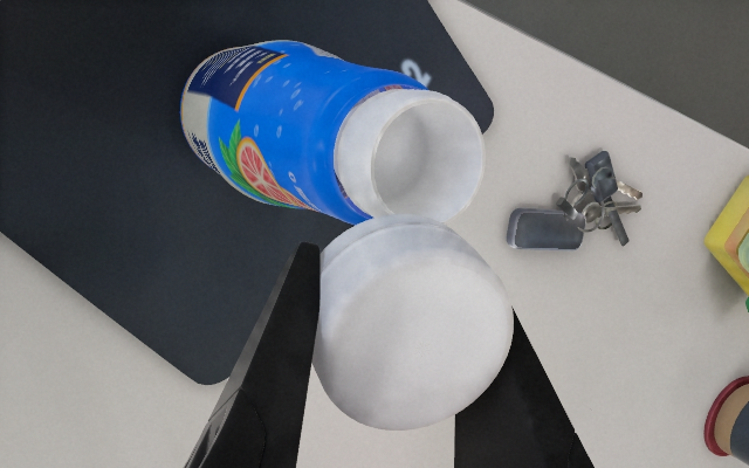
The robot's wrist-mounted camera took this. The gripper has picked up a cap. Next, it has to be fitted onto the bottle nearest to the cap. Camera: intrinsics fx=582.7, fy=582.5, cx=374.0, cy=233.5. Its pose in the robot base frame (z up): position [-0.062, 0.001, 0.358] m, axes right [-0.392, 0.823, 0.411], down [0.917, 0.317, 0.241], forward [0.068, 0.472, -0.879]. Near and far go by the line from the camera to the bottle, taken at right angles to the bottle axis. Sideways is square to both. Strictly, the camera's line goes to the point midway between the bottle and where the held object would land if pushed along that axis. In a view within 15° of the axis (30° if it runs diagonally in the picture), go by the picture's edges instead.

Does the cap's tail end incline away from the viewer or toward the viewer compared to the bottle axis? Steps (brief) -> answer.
Leading end at [390, 299]
20 mm back along its center line: [421, 348]
If it were straight, that would be at [436, 335]
The difference has a component of 6.4 px toward the viewer
At about 4.26 px/mm, that's 6.4 / 4.26 = 1.5 mm
Its tail end leans asin(1.5 / 20) = 4° that way, so its leading end points away from the viewer
Final answer: Toward
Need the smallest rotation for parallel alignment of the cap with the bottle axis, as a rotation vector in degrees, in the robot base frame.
[-5, -9, 0]
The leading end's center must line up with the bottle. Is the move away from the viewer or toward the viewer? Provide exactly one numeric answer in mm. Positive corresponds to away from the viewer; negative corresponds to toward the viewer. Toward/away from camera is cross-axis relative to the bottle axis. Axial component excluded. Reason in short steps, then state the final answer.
Leading end at [390, 299], bottle at [429, 164]
Gap along the axis ≈ 14.3 mm
Pushed straight on, it lands at [364, 279]
Its miss has a component of 6.1 px toward the viewer
Scale that way ≈ 3.61 px/mm
Offset = 6.1 / 3.61 = 1.7 mm
Final answer: 1.7
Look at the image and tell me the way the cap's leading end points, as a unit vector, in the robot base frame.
[-0.16, 0.09, -0.98]
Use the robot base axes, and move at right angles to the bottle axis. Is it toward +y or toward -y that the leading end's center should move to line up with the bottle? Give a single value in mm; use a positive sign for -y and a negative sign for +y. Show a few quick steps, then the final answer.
Move toward the bottom of the picture ≈ -31.6 mm, along [1.00, -0.07, 0.00]
Move away from the viewer ≈ 1.7 mm, along [0.07, 1.00, 0.00]
y: -31.6 × -0.07 + 1.7 × 1.0 = 3.9 mm
Final answer: -3.9
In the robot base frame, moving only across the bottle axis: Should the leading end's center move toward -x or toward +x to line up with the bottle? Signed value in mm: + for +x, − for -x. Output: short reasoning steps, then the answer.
Move toward the bottom of the picture ≈ -31.6 mm, along [1.00, -0.07, 0.00]
Move away from the viewer ≈ 1.7 mm, along [0.07, 1.00, 0.00]
x: -31.6 × 1.0 + 1.7 × 0.07 = -31.5 mm
Final answer: -31.5
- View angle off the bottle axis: 31°
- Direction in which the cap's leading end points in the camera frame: [-0.27, -0.36, 0.89]
